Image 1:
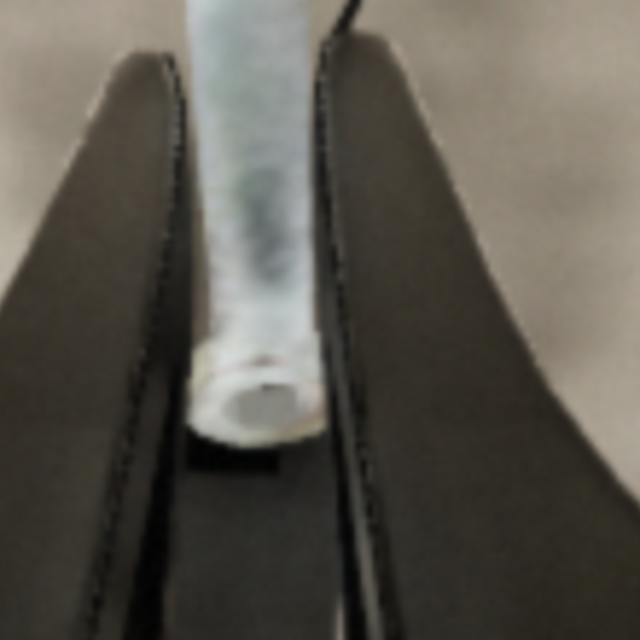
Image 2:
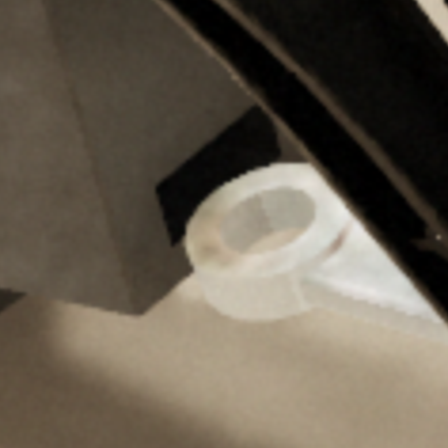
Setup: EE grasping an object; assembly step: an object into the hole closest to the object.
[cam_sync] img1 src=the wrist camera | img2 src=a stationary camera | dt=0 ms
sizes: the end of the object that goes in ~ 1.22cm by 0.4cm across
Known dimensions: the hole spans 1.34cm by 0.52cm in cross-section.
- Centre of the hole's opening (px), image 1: (197, 447)
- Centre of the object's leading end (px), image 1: (267, 425)
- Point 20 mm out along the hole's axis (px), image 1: (173, 331)
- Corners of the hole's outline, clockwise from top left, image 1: (118, 418), (281, 422), (279, 474), (111, 469)
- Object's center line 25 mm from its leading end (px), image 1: (258, 251)
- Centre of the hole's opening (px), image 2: (219, 170)
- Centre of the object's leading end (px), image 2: (210, 223)
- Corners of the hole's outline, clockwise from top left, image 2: (154, 186), (266, 95), (282, 155), (172, 247)
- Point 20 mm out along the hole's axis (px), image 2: (436, 209)
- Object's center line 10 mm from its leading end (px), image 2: (317, 252)
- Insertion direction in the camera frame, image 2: [-0.71, -0.14, 0.69]
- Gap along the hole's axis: 4 mm
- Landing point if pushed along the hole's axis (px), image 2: (172, 215)
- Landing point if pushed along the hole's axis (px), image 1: (270, 444)

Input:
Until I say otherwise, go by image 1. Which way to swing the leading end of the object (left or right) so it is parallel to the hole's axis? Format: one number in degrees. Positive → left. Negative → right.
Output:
-2

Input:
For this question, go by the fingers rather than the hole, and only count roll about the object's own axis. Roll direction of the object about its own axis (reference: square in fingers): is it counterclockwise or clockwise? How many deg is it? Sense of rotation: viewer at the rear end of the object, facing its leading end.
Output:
Counterclockwise, 8 degrees

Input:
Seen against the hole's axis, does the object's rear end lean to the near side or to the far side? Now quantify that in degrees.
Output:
Far side, 3 degrees

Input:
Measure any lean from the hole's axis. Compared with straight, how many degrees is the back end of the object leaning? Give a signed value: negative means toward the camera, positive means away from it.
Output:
+3°

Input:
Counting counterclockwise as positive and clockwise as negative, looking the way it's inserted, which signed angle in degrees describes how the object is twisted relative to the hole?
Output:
9°

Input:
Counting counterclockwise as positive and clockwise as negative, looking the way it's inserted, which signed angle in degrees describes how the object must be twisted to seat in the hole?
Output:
-9°
